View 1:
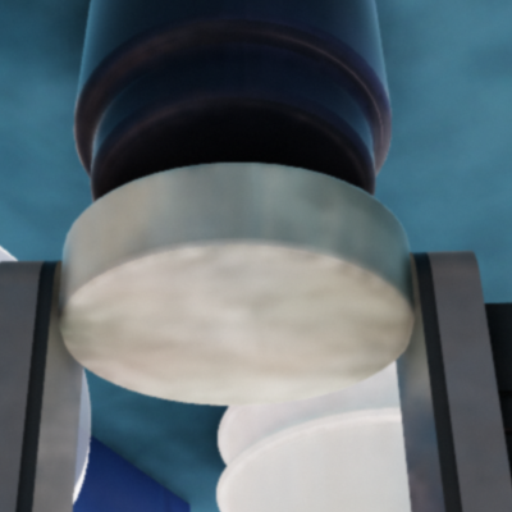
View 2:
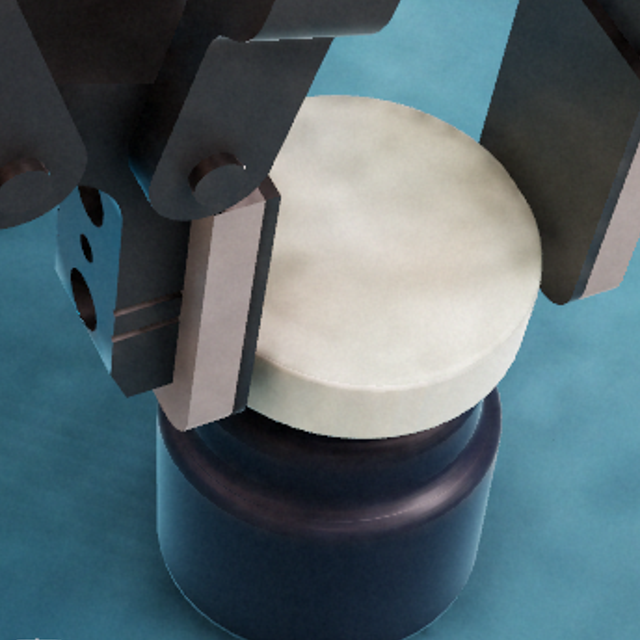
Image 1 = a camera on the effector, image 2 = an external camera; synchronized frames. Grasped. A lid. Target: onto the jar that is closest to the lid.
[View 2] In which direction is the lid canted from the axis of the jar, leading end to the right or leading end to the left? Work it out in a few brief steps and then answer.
Leading end at (347, 290)
10 mm back along its center line: (360, 233)
If it were straight, that would be at (353, 224)
The difference has a component of 7.0 px to the right
At about 9.36 px/mm, that's 7.0 / 9.36 = 0.7 mm
Its back end leans asin(0.7 / 10) = 4° that way, so its leading end points to the left
Answer: Left
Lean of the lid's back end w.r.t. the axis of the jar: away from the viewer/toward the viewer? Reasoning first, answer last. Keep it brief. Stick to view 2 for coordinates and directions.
If it were straight, the lid would be seen about 45° from end-on
It's seen about 38° from end-on
Its back end leans 45 - 38 = 7° toward the viewer, so its leading end points away from the viewer
Answer: Toward
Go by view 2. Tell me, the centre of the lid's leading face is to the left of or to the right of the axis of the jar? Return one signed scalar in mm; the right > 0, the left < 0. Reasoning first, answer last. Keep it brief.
Leading end at (347, 290), jar at (337, 340)
Gap along the axis ≈ 8.3 mm
Pushed straight on, it lands at (341, 342)
Its miss has a component of 4.6 px to the right
Scale that way ≈ 8.85 px/mm
Offset = 4.6 / 8.85 = 0.5 mm
Answer: 0.5
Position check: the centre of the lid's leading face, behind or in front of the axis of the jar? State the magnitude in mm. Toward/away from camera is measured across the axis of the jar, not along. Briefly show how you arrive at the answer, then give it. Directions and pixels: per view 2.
View 2: leading end at (347, 290), jar at (337, 340)
View 1: leading end at (235, 259), jar at (232, 203)
Let g be the gap along the axis, d the offset away from view 2's camera, and s the offset to the right in view 2
s ≈ 0.5 mm
In view 2 it looks 5.6 mm out along the axis: 0.69 g + 0.72 d = 5.6
In view 1 it looks 6.5 mm out along the axis: 0.75 g - 0.58 d + 0.33 s = 6.5
Solving: g = 8.3 mm, d = -0.2 mm
Answer: In front, 0.2 mm
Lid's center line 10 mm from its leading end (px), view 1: (236, 336)
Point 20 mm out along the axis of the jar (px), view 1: (233, 339)
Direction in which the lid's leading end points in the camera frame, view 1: [0.00, -0.87, 0.50]
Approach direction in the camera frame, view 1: [0.01, -0.79, 0.61]
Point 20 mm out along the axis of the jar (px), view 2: (350, 211)
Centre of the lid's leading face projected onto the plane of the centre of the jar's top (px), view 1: (235, 205)
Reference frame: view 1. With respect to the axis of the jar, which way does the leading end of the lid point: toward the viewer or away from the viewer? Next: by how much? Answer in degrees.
Toward, 8°
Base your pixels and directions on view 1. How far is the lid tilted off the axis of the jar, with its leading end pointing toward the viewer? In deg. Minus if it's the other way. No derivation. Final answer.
8
